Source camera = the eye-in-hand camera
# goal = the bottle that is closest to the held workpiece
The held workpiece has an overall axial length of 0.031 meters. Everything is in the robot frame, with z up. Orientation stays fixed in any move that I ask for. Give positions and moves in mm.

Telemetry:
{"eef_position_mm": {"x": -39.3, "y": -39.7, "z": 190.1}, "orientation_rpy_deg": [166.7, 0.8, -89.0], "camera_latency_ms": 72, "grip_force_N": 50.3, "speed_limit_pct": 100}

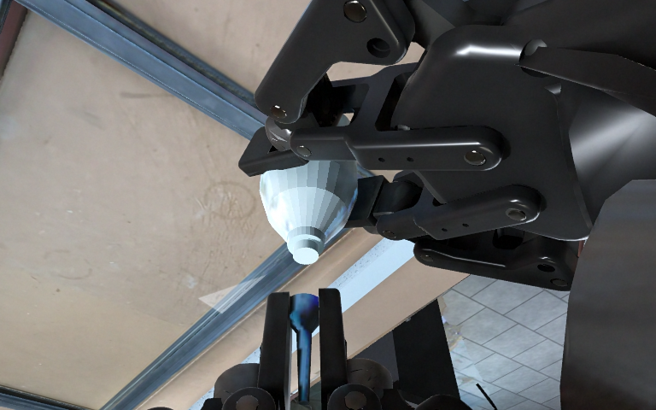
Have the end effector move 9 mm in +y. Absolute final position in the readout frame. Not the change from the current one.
{"x": -39.3, "y": -30.7, "z": 190.1}
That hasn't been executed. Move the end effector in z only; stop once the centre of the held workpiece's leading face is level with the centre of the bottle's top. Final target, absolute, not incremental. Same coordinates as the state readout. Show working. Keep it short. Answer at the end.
Now at {"x": -39.3, "y": -39.7, "z": 190.1}
Move by {"x": 0.0, "y": 0.0, "z": -19.0}
x: -39.3 + 0.0 = -39.3
y: -39.7 + 0.0 = -39.7
z: 190.1 - 19.0 = 171.1
Answer: {"x": -39.3, "y": -39.7, "z": 171.1}
